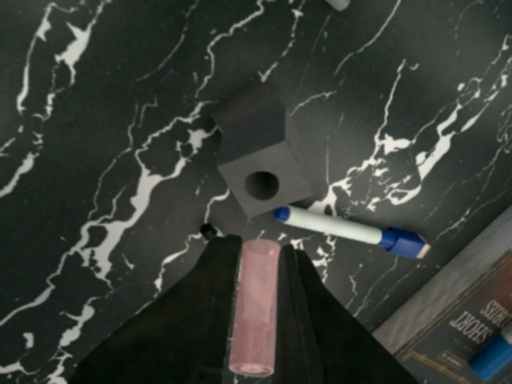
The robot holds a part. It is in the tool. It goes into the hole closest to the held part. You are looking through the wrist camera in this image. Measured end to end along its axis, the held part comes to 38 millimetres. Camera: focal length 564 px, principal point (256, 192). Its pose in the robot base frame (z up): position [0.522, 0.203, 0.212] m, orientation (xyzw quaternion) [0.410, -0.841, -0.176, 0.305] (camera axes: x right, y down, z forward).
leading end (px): (262, 247)
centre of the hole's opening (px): (261, 185)
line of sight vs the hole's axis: 35°
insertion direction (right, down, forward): [0.05, -0.58, 0.81]
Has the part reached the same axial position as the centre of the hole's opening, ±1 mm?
no
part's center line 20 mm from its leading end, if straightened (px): (259, 293)
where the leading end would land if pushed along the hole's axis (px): (266, 174)
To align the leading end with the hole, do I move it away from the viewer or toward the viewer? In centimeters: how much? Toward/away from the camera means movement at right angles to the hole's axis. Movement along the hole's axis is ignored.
0.5 cm away
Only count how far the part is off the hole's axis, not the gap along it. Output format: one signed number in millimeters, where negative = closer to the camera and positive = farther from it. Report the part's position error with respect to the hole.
-5
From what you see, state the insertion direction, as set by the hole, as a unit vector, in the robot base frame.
[-0.22, -0.35, -0.91]
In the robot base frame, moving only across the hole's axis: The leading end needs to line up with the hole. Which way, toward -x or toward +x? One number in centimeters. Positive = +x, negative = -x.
-0.4
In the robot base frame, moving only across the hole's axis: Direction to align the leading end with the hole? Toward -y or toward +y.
+y
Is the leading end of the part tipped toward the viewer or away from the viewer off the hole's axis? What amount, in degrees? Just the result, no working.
22° toward
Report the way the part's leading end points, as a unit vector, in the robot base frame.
[0.09, -0.55, -0.83]
